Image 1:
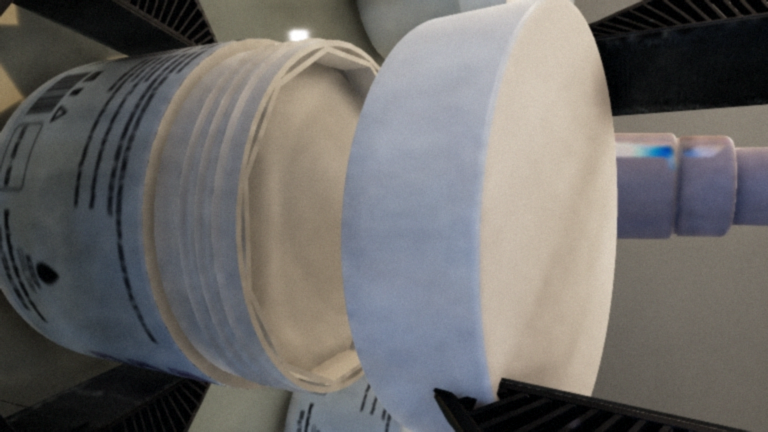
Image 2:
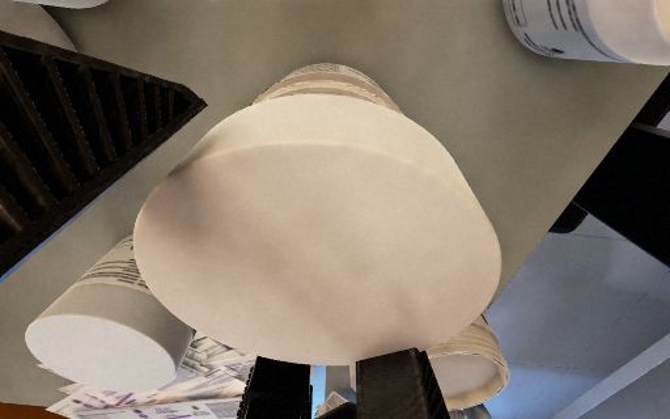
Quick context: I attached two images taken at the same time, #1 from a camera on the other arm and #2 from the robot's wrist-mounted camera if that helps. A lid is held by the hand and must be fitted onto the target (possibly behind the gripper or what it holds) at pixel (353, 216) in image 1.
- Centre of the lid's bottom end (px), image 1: (466, 226)
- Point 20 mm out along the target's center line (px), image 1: (420, 219)
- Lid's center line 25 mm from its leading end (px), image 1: (566, 231)
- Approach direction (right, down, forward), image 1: [-0.90, -0.03, 0.44]
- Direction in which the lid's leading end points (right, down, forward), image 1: [-0.82, -0.03, 0.57]
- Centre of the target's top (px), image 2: (322, 195)
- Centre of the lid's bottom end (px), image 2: (323, 235)
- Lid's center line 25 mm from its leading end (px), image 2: (317, 295)
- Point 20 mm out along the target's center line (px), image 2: (320, 219)
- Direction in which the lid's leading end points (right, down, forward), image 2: [0.04, -0.64, 0.77]
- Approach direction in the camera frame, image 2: [0.01, -0.53, 0.85]
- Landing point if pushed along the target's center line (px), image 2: (326, 194)
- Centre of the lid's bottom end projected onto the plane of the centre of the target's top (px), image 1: (355, 222)
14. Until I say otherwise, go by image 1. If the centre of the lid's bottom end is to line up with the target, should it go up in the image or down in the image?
Up
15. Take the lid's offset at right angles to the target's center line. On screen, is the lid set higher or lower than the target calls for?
lower
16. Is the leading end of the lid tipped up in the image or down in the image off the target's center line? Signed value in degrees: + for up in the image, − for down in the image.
0
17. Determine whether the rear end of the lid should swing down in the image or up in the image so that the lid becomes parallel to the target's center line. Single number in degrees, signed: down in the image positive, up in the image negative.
0
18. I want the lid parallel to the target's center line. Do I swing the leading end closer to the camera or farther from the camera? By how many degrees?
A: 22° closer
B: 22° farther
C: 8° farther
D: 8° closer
D
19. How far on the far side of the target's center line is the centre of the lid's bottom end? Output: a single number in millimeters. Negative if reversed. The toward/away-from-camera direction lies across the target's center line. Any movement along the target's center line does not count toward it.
1.4
